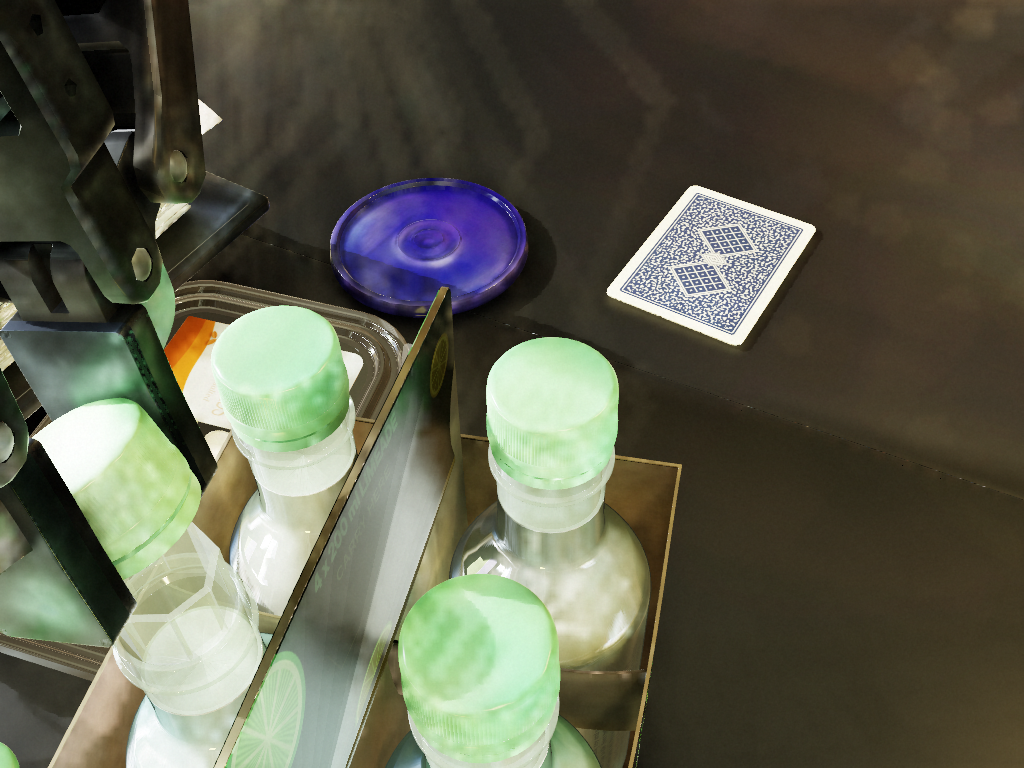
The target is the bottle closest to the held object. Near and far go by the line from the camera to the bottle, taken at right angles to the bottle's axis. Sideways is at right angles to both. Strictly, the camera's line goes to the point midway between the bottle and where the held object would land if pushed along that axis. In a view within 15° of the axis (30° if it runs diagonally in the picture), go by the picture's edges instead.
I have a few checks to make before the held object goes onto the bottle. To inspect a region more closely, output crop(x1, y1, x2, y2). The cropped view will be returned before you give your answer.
crop(0, 420, 310, 730)
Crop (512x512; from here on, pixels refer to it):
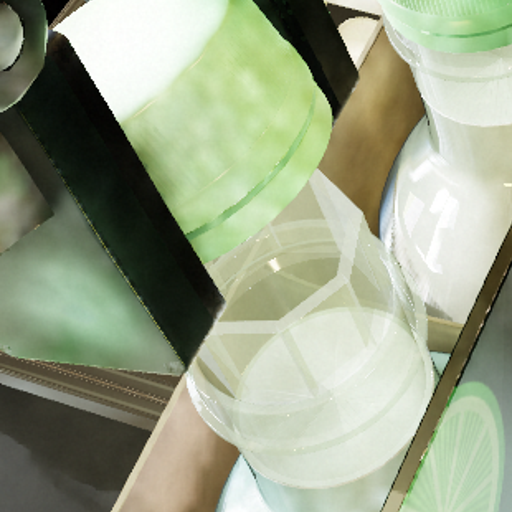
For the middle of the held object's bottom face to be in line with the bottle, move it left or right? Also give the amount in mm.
right, 0.5 mm
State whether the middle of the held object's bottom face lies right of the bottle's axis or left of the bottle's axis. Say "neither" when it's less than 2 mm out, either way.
neither
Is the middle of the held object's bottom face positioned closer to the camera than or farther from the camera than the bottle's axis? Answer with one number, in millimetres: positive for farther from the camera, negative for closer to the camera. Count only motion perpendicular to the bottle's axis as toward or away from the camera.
2.5
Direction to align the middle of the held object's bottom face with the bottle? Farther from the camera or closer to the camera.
closer
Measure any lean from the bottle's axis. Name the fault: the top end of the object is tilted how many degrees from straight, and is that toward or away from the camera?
19 degrees away from the camera
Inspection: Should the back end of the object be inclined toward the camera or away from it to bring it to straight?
The back end should be inclined 19° toward the camera.
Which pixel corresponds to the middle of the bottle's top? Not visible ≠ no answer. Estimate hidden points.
(261, 248)
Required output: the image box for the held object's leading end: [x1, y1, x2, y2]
[104, 82, 333, 278]
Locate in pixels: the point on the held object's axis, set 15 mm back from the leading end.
(127, 70)
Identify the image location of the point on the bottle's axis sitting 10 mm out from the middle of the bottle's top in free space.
(234, 193)
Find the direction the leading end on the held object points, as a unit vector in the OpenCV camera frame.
[0.36, 0.73, 0.58]
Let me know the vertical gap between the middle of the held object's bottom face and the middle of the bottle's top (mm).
10.4 mm
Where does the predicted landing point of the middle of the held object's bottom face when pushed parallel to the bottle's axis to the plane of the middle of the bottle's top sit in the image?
(248, 234)
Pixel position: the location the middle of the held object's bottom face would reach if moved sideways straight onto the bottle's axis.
(233, 191)
